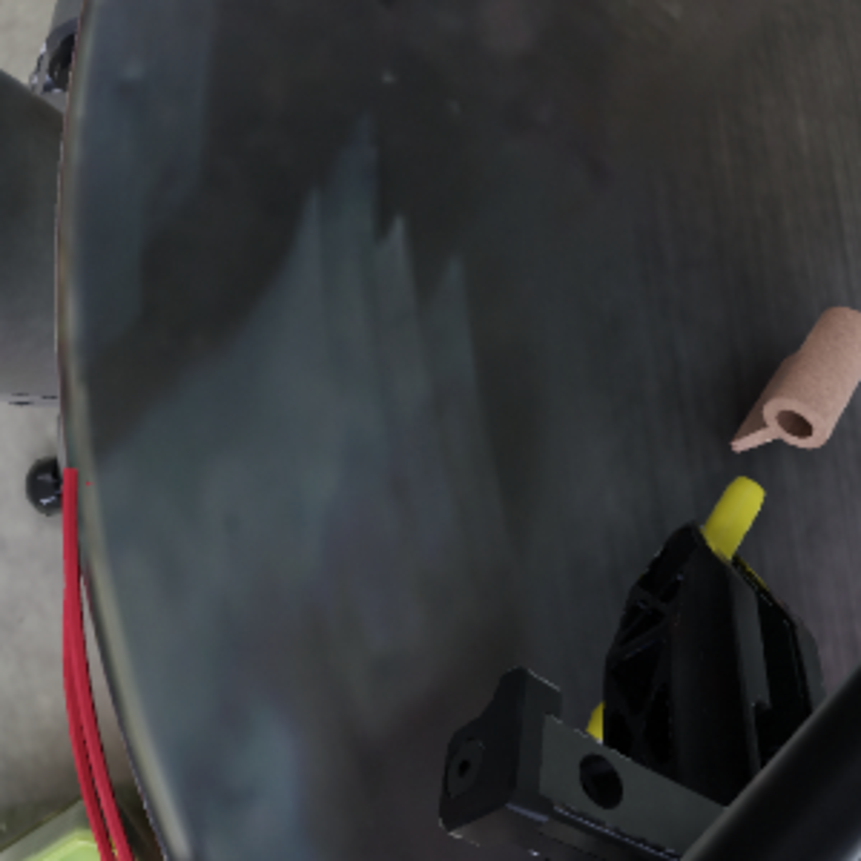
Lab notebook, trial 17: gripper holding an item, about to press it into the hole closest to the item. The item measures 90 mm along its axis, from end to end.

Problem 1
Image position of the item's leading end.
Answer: [750, 485]
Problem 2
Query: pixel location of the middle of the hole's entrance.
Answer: [794, 424]
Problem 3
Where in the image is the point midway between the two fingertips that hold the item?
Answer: [706, 542]
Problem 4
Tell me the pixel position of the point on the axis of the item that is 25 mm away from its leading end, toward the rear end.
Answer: [692, 584]
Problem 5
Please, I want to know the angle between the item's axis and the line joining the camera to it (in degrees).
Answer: 72°
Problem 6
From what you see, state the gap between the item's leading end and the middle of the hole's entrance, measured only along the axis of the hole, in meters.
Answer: 0.021 m
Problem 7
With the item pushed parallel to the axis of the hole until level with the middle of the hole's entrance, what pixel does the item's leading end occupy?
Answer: [792, 415]
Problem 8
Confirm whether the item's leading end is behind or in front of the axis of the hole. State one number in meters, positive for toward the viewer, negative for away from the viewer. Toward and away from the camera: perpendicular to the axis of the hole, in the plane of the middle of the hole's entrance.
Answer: 0.003
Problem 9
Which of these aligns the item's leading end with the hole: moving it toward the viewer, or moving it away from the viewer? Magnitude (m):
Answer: away, 0.003 m
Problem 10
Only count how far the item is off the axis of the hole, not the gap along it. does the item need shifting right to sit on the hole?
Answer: yes
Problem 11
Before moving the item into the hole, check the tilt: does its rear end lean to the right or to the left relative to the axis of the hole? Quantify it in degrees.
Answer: 0°
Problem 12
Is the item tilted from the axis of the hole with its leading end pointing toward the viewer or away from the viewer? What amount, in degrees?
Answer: toward, 11°
